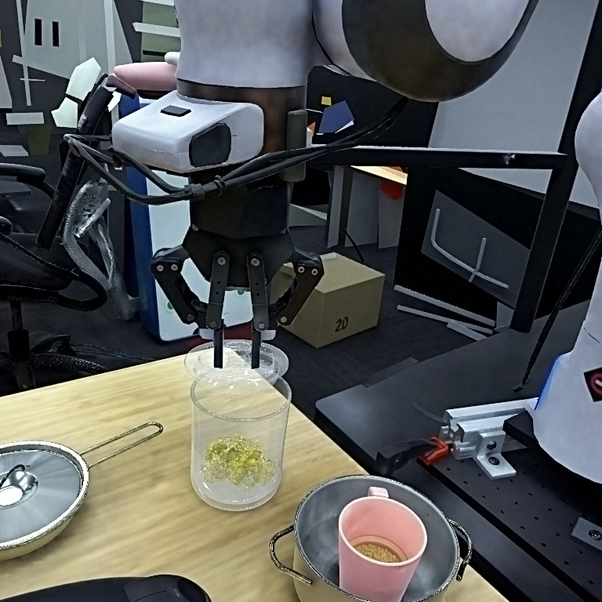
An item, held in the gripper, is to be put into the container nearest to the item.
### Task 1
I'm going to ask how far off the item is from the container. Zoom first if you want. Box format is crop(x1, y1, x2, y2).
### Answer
crop(150, 280, 340, 470)
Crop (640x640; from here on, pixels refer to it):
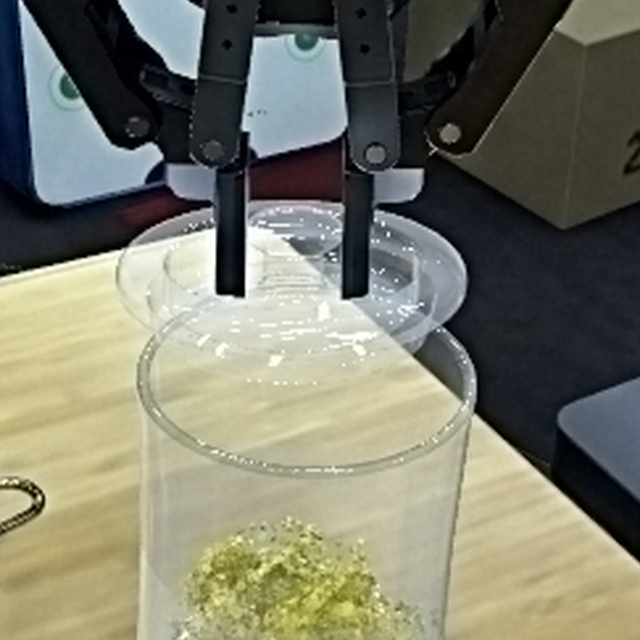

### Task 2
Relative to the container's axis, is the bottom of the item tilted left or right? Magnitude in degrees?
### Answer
right, 2°

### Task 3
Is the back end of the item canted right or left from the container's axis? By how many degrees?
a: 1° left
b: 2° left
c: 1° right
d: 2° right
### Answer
b

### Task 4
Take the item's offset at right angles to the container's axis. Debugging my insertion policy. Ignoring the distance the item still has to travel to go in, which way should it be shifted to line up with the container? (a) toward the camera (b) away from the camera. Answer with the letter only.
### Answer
a

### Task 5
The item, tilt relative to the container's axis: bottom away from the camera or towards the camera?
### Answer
towards

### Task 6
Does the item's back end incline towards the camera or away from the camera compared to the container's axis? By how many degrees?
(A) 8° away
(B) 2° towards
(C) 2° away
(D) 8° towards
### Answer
A

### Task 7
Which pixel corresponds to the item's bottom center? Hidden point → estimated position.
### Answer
[291, 325]

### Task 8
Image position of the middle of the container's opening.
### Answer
[308, 370]

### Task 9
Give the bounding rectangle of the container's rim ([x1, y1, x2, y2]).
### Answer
[147, 288, 465, 465]

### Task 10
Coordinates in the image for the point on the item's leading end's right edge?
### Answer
[429, 327]

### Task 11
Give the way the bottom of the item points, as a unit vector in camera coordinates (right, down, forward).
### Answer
[-0.06, 0.96, 0.28]

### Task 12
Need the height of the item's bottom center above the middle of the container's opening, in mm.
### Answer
7.7 mm

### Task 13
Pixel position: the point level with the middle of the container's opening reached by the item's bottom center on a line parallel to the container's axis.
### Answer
[290, 350]
